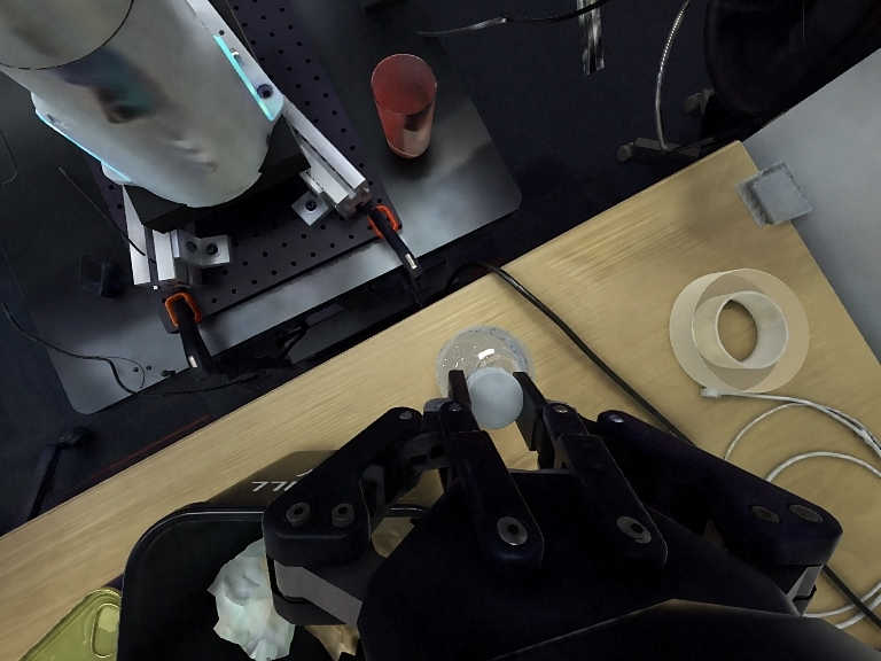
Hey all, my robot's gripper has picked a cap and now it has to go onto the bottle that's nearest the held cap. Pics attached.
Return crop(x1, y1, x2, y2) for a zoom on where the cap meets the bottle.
crop(430, 340, 550, 460)
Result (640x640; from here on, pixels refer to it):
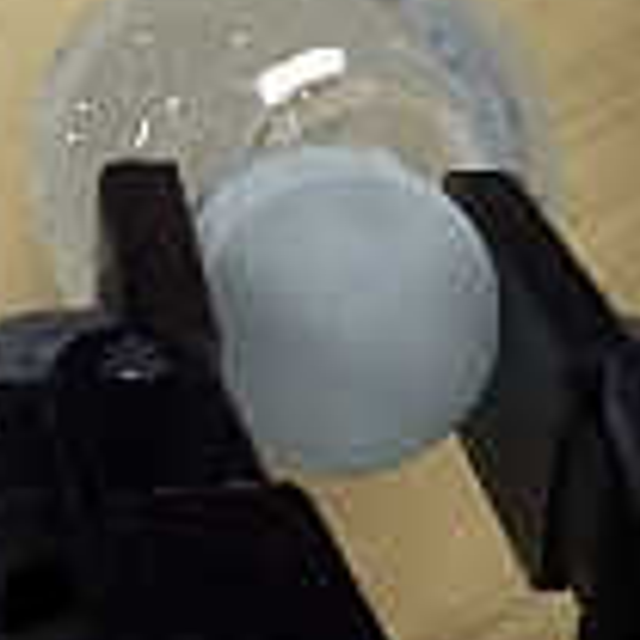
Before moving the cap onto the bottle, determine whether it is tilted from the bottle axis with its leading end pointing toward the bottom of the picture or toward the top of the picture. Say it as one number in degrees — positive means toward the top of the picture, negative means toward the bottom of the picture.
4.1
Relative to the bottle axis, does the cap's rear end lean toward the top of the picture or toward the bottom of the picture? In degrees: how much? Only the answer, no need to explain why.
4.1° down
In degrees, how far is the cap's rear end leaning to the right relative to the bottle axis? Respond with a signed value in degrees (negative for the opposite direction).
0.4
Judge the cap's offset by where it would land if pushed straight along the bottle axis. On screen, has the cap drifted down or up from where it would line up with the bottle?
Down
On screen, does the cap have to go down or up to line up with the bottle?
Up
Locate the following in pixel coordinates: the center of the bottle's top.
x=379, y=200
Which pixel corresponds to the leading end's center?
x=318, y=292
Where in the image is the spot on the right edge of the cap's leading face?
x=474, y=292
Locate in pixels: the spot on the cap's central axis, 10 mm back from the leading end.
x=340, y=315
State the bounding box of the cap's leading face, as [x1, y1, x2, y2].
[162, 137, 473, 448]
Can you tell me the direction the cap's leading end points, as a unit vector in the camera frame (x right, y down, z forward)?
[-0.04, 0.00, 1.00]
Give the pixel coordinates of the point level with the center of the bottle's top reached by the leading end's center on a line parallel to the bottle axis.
x=302, y=282
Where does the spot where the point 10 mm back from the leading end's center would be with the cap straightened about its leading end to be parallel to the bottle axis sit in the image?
x=339, y=306
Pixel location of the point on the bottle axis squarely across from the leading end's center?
x=399, y=206
